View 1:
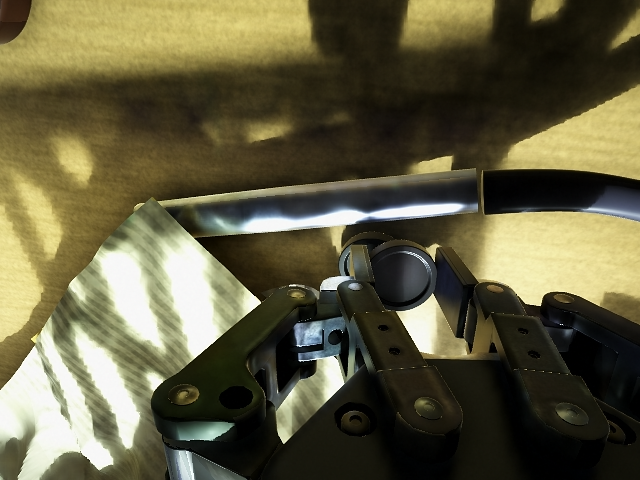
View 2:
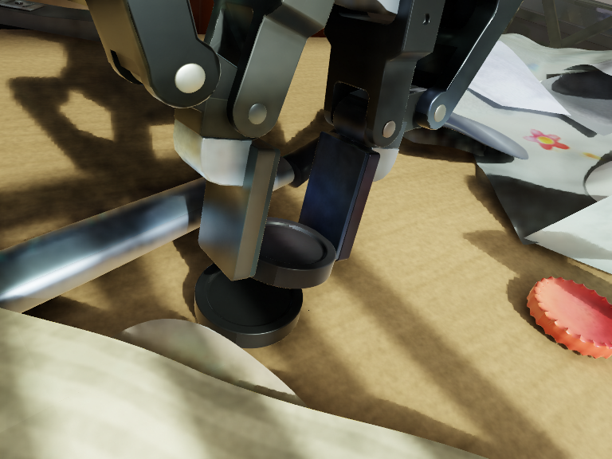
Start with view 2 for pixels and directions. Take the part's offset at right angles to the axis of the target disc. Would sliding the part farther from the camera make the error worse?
Yes
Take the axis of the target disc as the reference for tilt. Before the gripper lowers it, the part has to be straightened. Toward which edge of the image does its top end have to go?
Left
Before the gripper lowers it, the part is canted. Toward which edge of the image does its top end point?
Right
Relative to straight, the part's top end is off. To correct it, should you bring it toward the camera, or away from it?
toward
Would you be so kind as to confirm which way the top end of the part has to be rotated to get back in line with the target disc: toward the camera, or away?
Toward
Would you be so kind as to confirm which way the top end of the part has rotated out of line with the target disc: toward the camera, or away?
Away
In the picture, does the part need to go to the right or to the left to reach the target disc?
It needs to go to the left.
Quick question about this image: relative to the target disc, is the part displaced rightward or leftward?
It's displaced rightward.
